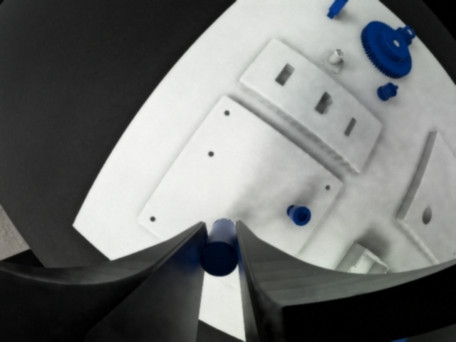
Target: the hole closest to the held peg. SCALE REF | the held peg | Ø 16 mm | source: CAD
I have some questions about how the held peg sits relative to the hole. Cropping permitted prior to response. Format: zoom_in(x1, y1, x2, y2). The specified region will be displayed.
zoom_in(180, 190, 280, 290)
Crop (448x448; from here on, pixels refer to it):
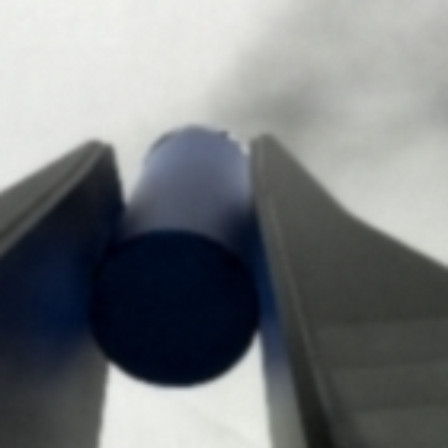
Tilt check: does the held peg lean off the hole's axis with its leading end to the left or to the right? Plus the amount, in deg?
right, 3°
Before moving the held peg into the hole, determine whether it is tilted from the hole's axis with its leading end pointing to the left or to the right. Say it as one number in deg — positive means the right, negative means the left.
3
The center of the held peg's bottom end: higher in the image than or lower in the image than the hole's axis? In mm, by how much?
higher, 3.1 mm
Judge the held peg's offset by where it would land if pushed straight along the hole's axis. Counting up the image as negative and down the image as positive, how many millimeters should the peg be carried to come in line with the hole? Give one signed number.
+3.1 mm
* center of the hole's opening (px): (198, 179)
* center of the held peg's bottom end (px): (199, 184)
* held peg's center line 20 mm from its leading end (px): (190, 224)
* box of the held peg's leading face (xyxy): [141, 128, 257, 239]
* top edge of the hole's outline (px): (198, 124)
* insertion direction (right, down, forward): [-0.02, 0.01, 1.00]
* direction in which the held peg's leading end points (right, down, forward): [0.03, 0.03, 1.00]
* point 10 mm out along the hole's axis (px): (199, 197)
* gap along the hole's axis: 13.8 mm
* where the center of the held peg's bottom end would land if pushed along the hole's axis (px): (198, 160)
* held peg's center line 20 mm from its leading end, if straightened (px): (200, 228)
